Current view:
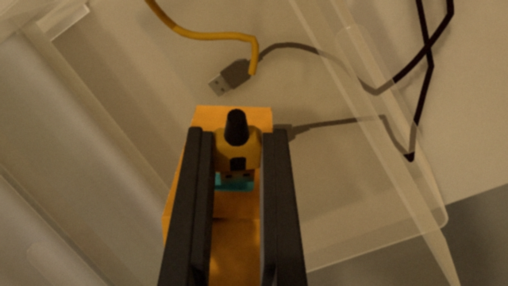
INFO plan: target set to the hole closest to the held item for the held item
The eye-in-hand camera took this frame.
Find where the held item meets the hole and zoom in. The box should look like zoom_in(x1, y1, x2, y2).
zoom_in(150, 0, 360, 210)
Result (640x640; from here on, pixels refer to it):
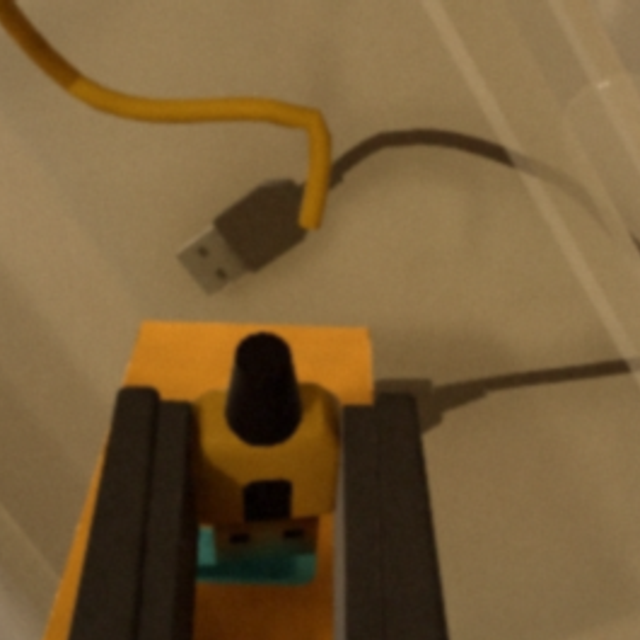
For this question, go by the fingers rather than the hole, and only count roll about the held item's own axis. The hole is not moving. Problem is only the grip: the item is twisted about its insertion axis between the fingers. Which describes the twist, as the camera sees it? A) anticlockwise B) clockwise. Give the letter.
A
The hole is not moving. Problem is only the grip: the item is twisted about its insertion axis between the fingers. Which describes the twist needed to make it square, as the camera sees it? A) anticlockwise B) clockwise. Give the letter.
B
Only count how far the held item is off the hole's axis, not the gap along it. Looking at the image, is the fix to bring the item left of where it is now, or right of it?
The fix is to bring it left.
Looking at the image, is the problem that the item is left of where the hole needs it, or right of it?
It's right of it.
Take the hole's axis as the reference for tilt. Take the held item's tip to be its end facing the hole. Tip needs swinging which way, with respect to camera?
Toward the camera.
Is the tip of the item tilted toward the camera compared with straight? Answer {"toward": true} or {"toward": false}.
{"toward": false}
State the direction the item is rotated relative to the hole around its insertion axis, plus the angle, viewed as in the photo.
counterclockwise, 8°
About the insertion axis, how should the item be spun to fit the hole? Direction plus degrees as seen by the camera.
CW 8°
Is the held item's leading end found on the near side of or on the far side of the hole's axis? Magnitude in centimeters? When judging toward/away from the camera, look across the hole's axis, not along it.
Near side, 0.2 cm
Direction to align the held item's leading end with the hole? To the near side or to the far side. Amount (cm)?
Far side, 0.2 cm
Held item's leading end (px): [265, 541]
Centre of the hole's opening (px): [221, 554]
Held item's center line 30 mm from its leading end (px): [263, 407]
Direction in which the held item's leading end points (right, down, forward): [-0.03, 0.50, 0.86]
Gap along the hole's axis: 0.3 cm
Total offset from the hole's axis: 0.5 cm
